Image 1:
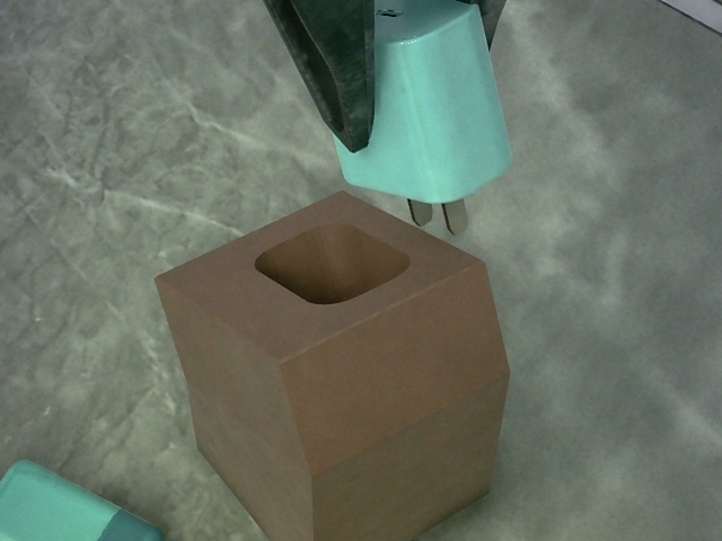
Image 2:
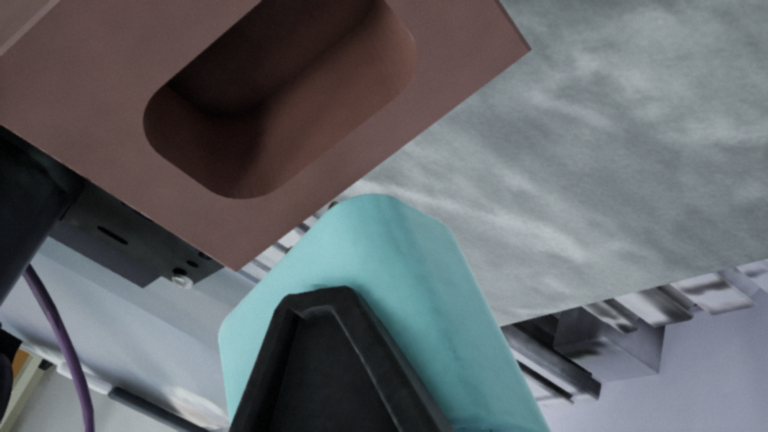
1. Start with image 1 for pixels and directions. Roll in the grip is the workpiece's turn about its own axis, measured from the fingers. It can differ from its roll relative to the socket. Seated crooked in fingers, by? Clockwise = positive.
-11°
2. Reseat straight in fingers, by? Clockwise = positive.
+11°
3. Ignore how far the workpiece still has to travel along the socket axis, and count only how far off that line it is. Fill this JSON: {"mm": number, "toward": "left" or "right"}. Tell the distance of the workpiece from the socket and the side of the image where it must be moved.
{"mm": 29.0, "toward": "left"}
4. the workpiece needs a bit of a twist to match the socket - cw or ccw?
cw
